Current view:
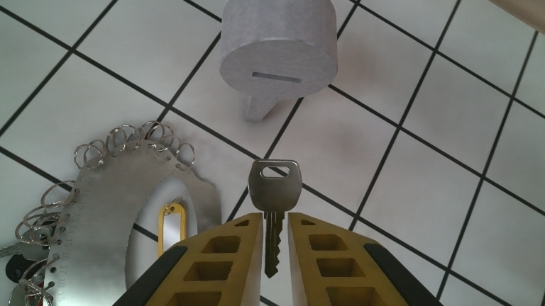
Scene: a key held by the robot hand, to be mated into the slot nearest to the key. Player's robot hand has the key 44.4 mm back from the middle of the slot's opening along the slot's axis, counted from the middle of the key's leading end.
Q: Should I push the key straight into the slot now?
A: Not yet. Tilt the key's back end 5° nearer to the camera, pivoting on its leading end. Twist it 9° clockwise, as seen from its back end. Move the key 9 mm further from the camera. Then push it straight in.
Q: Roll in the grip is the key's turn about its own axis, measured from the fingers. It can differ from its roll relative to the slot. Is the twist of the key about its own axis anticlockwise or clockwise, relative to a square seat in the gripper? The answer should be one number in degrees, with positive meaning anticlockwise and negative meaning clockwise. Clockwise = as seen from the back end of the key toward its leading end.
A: -6
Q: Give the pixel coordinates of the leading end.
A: (276, 159)
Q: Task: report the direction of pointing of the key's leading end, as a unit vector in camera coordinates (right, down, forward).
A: [0.03, -1.00, 0.06]
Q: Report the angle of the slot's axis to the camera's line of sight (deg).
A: 62°
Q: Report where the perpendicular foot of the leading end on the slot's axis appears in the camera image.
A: (276, 161)
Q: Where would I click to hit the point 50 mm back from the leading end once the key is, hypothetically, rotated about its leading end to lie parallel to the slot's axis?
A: (274, 277)
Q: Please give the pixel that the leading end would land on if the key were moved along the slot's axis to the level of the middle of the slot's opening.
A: (277, 68)
